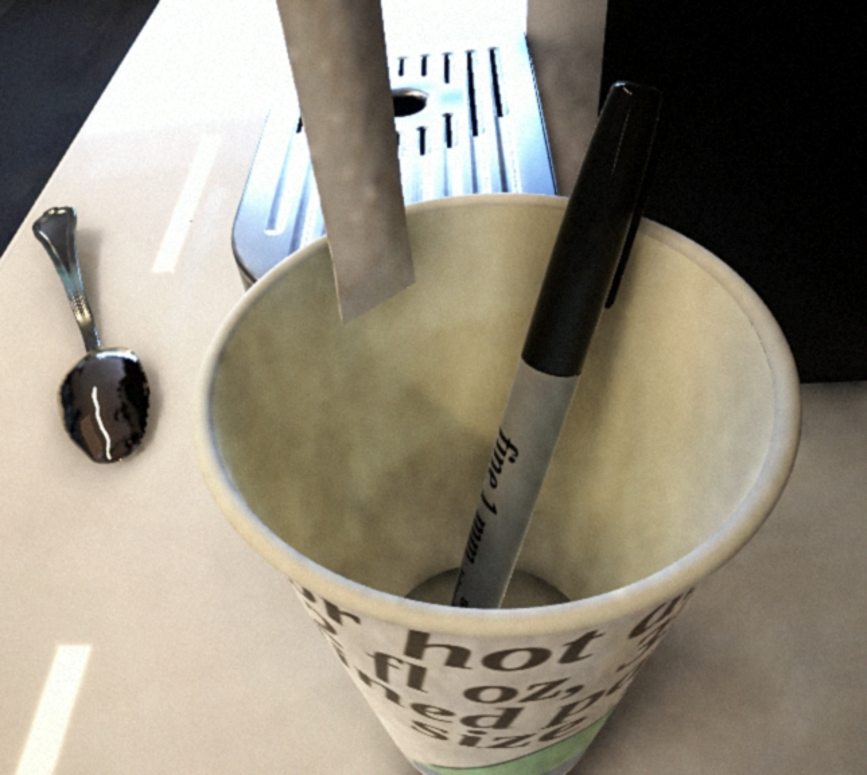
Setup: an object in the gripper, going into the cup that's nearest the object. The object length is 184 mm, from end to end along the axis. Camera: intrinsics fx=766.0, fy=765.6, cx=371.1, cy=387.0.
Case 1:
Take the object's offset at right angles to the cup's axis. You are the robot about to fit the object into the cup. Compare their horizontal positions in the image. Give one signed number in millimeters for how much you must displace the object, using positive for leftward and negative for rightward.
-14.9 mm

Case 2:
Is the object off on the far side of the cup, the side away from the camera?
Yes

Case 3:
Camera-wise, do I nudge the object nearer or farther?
nearer

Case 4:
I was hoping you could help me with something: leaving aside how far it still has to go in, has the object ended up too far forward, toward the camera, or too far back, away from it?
back

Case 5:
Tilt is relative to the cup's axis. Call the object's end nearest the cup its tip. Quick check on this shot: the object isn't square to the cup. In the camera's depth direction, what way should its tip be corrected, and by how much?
Toward the camera, 4°

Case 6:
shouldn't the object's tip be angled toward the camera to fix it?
yes

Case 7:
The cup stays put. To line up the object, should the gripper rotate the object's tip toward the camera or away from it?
Rotate the tip 4° toward the camera.
